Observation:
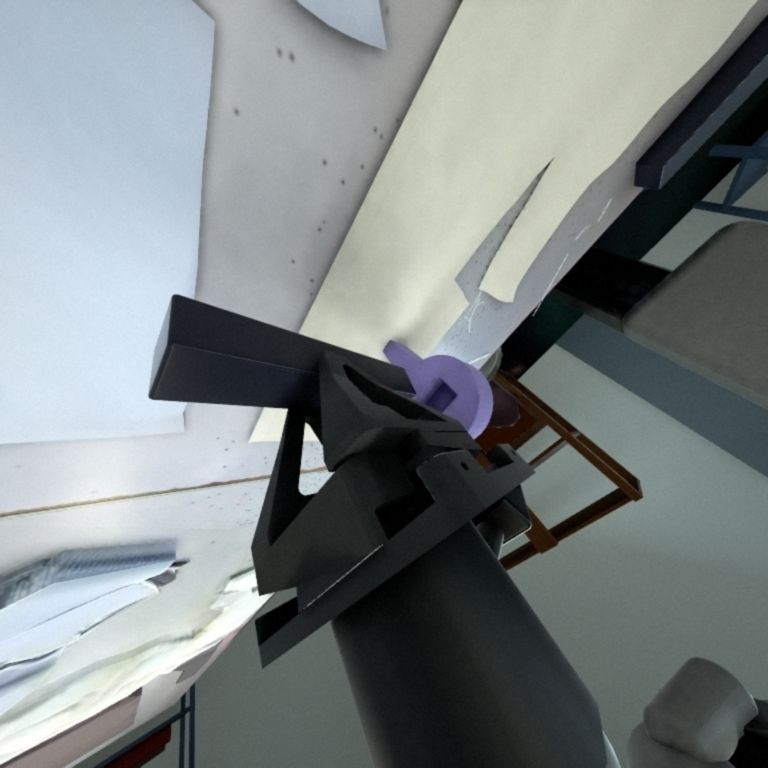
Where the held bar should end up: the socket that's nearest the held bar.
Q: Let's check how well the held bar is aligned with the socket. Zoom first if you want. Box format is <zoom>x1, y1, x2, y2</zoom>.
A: <zoom>240, 190, 530, 480</zoom>
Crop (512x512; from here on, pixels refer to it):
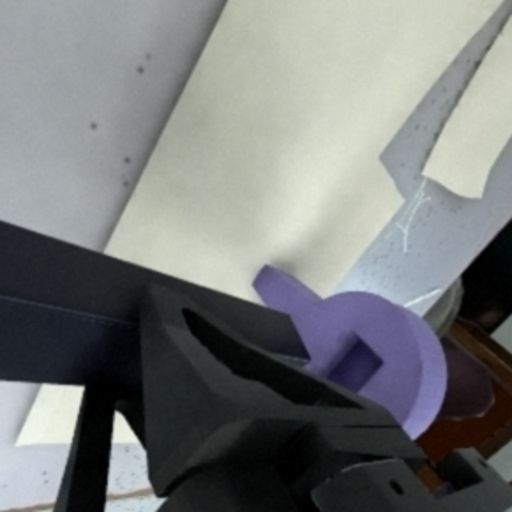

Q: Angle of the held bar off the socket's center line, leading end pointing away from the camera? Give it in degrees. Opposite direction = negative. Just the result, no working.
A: +3

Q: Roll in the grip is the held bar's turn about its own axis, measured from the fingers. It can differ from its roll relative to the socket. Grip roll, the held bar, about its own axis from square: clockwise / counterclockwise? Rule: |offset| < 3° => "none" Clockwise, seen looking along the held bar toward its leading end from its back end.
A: clockwise

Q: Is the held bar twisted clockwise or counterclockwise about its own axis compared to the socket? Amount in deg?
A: clockwise, 15°

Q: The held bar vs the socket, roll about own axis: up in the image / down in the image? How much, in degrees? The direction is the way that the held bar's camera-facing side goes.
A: down, 15°

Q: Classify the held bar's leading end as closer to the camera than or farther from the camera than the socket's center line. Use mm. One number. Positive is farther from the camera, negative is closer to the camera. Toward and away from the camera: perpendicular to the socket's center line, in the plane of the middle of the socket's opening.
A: +16.0

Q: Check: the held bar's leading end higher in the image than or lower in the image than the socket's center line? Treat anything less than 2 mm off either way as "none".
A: none
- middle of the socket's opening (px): (342,369)
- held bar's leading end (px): (275,356)
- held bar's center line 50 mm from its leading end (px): (194,341)
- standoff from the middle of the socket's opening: 33.6 mm
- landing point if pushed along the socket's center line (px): (316,364)
